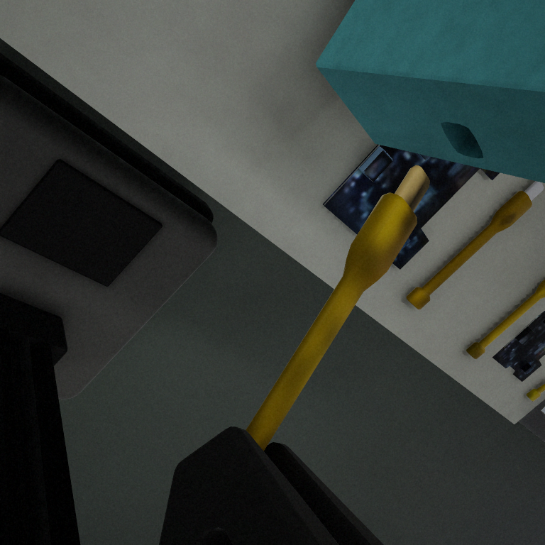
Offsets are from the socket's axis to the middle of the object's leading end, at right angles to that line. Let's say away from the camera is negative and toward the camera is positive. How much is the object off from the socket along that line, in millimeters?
+8 mm
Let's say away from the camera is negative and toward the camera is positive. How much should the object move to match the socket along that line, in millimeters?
-8 mm
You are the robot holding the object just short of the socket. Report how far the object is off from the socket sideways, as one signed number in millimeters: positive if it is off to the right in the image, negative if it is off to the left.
-3 mm
